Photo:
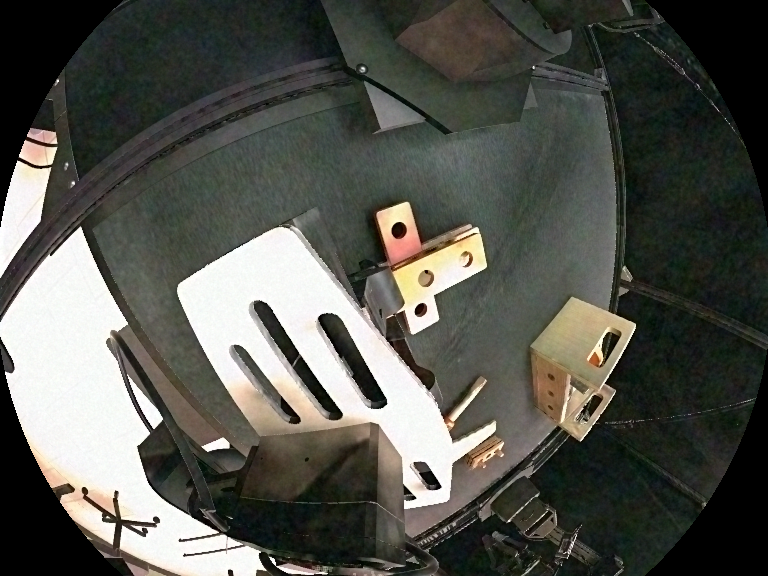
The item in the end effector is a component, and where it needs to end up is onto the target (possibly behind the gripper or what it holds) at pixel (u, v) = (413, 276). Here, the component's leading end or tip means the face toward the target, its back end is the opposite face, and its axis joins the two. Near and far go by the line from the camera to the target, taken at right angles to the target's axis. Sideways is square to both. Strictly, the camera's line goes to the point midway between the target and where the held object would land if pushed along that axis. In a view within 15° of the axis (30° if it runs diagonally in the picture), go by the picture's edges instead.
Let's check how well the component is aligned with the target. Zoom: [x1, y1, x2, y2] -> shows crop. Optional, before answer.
[240, 150, 540, 450]
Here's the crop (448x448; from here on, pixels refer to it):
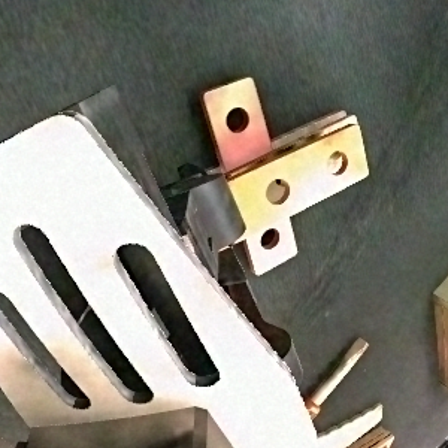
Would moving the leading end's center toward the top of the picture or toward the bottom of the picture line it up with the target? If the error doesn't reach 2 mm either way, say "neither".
down
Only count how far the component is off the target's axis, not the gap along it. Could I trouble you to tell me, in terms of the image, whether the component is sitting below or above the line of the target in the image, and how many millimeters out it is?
Above, 3 mm
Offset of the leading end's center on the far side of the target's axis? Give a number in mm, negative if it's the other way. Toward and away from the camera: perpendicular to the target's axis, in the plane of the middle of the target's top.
-3
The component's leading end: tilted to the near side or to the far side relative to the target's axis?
far side
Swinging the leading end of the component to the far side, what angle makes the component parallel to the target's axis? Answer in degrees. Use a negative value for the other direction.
-6
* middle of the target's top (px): (258, 188)
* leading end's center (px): (272, 189)
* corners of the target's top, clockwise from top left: (115, 229), (356, 113), (364, 158), (140, 278)
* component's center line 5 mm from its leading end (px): (277, 191)
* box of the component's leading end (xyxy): [157, 121, 363, 264]
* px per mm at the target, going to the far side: 1.6
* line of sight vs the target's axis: 35 degrees
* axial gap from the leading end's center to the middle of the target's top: 15 mm
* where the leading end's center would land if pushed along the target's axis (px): (257, 181)
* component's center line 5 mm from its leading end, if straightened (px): (278, 191)
